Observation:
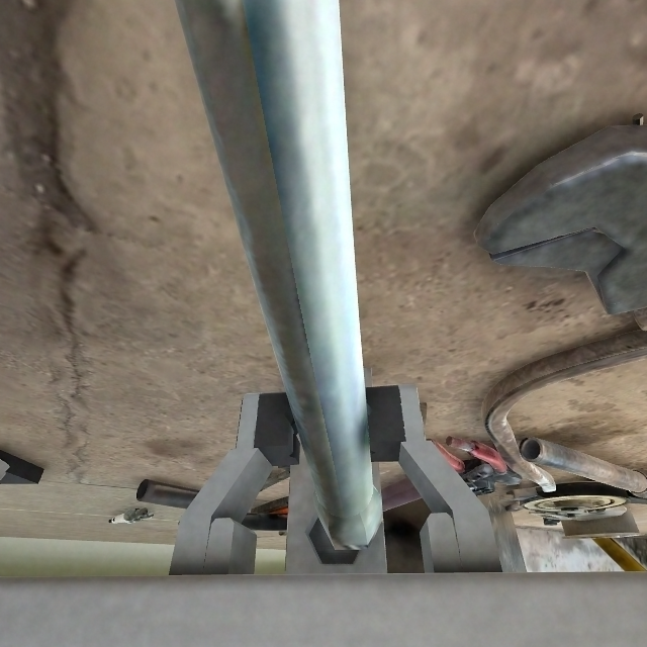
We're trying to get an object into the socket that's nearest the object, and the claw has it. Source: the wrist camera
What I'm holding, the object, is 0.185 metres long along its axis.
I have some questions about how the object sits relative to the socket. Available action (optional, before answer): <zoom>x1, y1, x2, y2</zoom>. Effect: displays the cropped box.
<zoom>260, 417, 490, 647</zoom>
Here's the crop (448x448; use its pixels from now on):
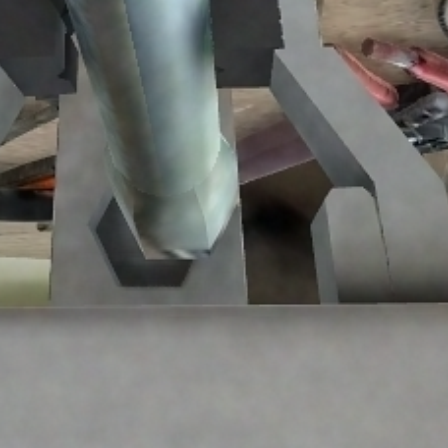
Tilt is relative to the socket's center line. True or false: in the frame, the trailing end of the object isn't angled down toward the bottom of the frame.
True
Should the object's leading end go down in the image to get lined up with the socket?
Yes
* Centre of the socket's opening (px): [148, 223]
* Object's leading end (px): [177, 202]
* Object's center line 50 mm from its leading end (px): [157, 87]
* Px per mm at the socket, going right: 3.9
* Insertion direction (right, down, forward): [0.12, 0.58, 0.81]
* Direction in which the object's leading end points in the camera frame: [0.12, 0.75, 0.65]
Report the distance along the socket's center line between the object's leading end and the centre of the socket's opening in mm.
Hard to tell when looking along the axis: roughly 21 to 43 mm. A side view would settle it.
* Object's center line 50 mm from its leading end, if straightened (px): [158, 155]
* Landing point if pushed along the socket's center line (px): [184, 218]
